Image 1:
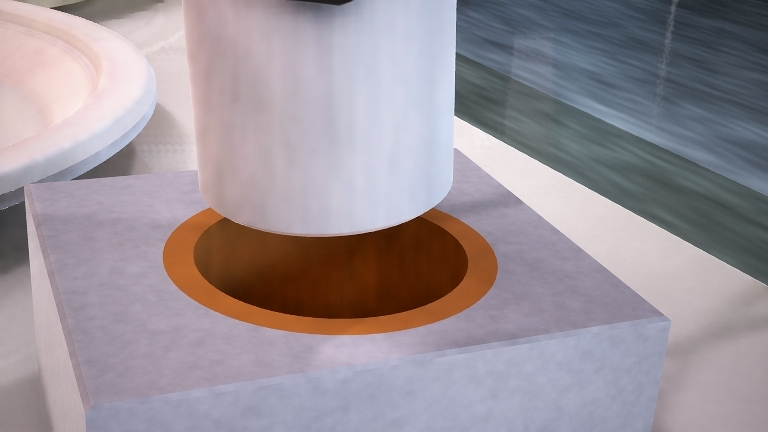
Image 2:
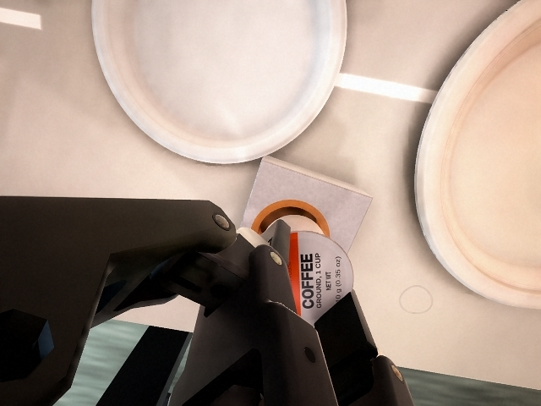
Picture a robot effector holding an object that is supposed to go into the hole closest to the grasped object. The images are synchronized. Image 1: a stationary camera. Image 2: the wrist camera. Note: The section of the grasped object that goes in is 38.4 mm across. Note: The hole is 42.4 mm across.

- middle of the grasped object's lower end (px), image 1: (326,183)
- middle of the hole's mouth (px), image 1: (331,252)
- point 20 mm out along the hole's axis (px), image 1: (337,130)
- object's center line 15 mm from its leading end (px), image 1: (323,90)
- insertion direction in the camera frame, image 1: [-0.06, 0.91, 0.40]
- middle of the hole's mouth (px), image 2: (289,238)
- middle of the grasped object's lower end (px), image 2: (293,245)
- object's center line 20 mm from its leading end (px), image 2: (296,258)
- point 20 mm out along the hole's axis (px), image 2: (291,252)
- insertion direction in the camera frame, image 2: [0.03, -0.26, 0.96]
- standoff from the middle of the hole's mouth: 1.09 cm
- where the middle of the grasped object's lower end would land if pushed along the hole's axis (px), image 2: (292,238)
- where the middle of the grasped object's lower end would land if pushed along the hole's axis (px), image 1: (324,248)
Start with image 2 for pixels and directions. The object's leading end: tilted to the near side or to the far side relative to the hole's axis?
far side
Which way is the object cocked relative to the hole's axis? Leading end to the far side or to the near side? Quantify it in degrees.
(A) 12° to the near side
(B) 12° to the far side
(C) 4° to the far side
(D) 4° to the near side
C
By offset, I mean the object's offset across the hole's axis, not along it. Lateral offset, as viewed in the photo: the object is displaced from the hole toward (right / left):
Right
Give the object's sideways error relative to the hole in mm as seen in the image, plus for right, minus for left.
+1.7 mm
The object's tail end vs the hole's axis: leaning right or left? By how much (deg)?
right, 1°
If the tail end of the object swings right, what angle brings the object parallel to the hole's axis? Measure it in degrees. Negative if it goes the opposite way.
-1
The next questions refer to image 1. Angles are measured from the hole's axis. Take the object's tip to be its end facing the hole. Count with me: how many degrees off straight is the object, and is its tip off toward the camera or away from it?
2 degrees, away from the camera.
